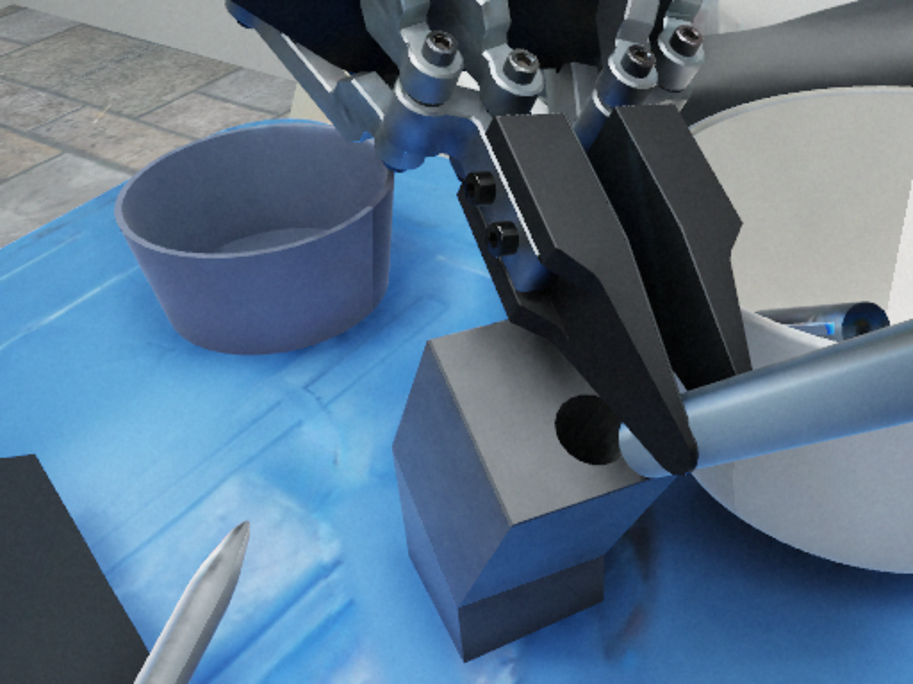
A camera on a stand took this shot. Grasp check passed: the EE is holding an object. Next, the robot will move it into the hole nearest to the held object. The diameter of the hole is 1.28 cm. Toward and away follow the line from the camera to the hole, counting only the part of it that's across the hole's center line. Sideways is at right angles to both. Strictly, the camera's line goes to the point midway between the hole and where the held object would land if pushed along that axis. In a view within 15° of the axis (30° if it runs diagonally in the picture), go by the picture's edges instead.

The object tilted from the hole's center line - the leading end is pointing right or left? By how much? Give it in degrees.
19° left
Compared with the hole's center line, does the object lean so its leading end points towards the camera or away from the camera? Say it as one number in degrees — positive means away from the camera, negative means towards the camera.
+5
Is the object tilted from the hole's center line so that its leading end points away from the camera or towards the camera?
Away
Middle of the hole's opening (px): (592, 429)
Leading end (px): (650, 441)
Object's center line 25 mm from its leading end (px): (749, 414)
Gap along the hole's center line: 3.7 mm
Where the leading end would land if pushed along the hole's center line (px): (642, 451)
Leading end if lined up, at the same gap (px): (599, 419)
